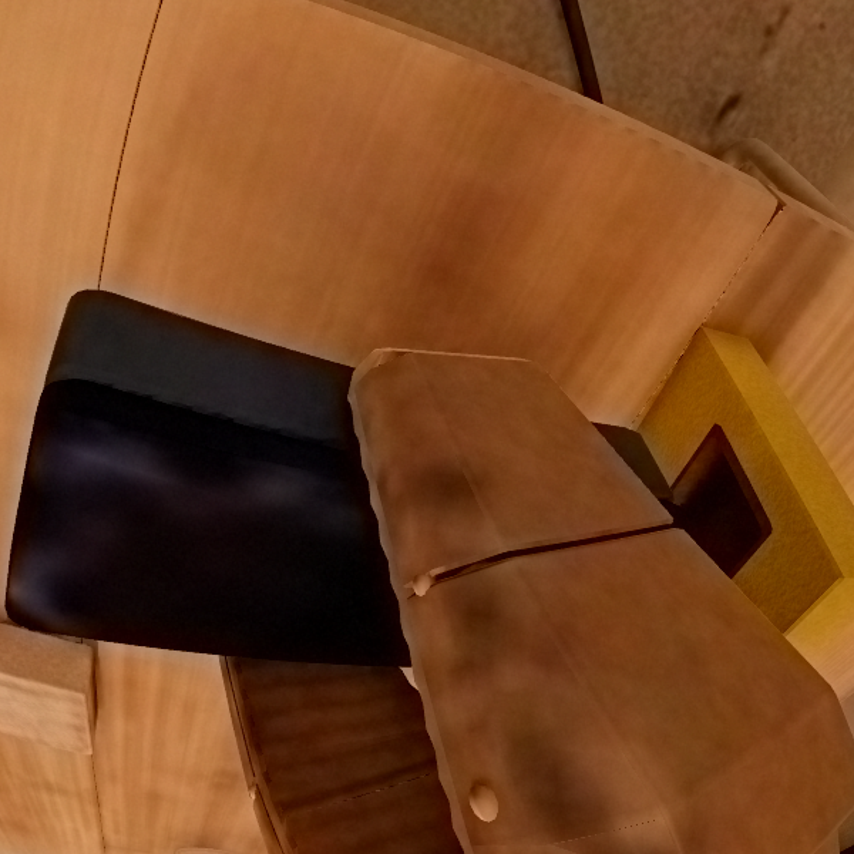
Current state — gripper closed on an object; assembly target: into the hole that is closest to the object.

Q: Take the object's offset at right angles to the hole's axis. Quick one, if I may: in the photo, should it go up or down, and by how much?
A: Up, 0.6 mm
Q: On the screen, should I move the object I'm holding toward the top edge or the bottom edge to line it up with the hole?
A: top
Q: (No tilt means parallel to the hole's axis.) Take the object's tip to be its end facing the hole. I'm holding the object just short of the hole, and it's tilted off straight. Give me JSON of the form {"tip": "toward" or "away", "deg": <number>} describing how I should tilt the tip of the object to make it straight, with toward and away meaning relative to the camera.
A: {"tip": "toward", "deg": 12}
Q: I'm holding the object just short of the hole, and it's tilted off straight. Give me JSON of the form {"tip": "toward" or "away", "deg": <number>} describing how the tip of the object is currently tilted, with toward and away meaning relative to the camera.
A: {"tip": "away", "deg": 12}
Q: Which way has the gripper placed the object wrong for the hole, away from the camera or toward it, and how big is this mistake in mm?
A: Toward the camera, 8.9 mm.
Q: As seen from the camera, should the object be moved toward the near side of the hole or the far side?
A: far
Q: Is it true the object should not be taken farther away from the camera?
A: No
